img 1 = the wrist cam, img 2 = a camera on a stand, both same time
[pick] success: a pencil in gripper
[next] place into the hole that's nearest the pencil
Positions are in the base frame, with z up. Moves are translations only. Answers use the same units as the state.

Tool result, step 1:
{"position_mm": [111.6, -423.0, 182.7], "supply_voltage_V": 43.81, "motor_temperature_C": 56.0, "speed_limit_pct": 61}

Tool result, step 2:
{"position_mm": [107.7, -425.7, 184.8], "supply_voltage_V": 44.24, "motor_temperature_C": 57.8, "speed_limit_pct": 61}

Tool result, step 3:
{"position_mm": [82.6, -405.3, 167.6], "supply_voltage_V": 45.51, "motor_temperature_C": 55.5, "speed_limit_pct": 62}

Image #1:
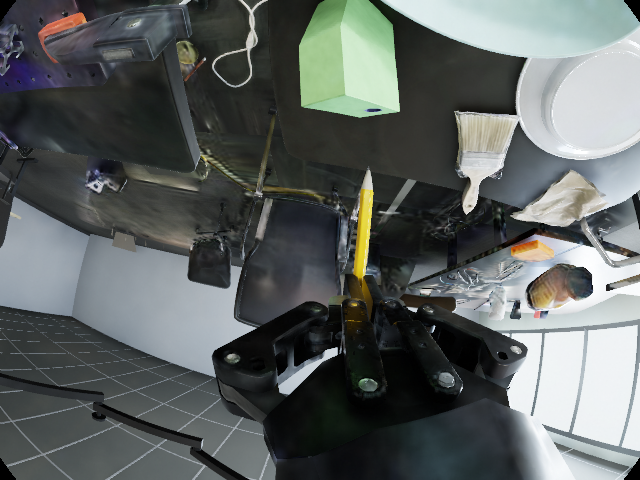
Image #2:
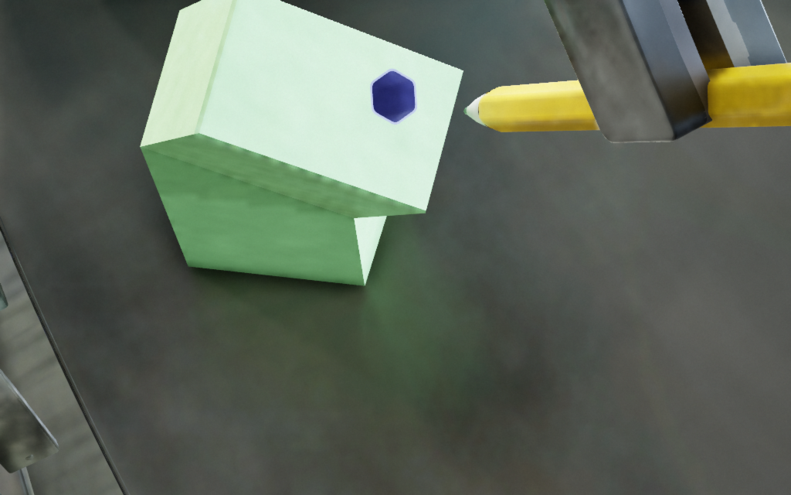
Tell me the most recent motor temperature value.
55.5 C

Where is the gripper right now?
[82.6, -405.3, 167.6]

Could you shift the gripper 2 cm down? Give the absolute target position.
[82.6, -405.3, 147.6]
